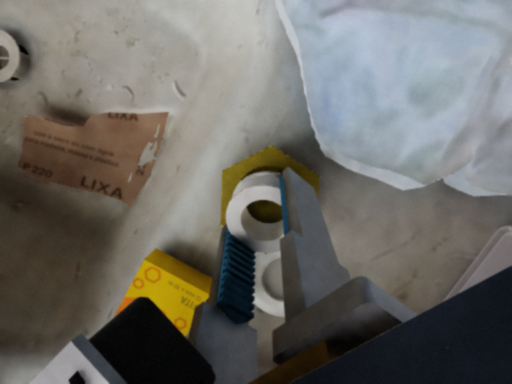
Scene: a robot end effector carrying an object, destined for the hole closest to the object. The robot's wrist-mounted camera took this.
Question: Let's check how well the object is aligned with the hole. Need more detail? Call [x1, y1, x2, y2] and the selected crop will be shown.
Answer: [200, 130, 330, 260]
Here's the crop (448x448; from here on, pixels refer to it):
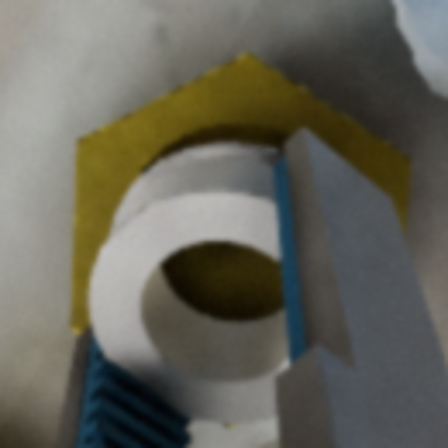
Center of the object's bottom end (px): (234, 257)
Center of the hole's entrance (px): (238, 245)
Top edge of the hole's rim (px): (238, 123)
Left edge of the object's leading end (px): (110, 250)
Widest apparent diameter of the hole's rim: 244 px
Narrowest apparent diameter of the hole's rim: 239 px
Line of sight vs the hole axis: 9°
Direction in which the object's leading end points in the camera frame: [0.13, -0.45, 0.88]
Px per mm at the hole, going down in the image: 6.4
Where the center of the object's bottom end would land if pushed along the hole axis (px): (234, 246)

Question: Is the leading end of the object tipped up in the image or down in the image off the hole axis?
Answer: Up
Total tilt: 20°
